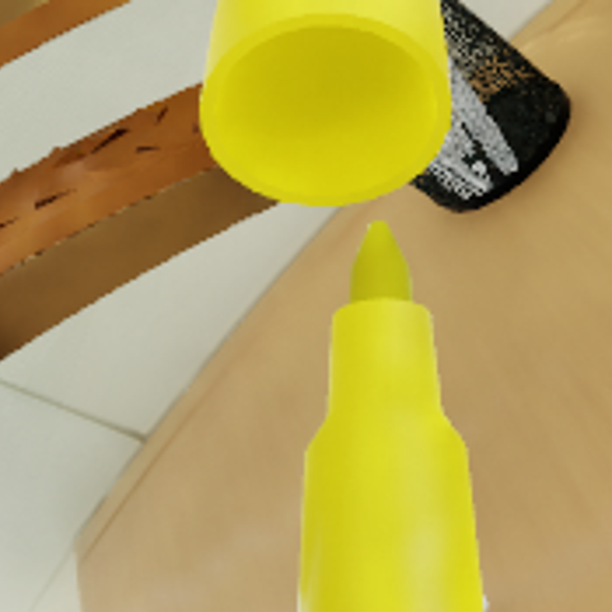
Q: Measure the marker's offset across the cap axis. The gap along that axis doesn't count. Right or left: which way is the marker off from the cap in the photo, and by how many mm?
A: Right, 2.7 mm
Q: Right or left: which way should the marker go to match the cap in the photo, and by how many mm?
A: Left, 2.7 mm
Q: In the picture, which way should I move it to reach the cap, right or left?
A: left
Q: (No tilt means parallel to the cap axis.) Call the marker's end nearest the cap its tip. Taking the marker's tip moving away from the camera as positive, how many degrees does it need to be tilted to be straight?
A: 29°
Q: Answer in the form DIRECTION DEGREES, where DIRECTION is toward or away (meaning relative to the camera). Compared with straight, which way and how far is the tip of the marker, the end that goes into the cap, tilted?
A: toward 29
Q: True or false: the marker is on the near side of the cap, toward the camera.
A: False
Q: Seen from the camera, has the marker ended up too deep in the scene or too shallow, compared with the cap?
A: Too deep
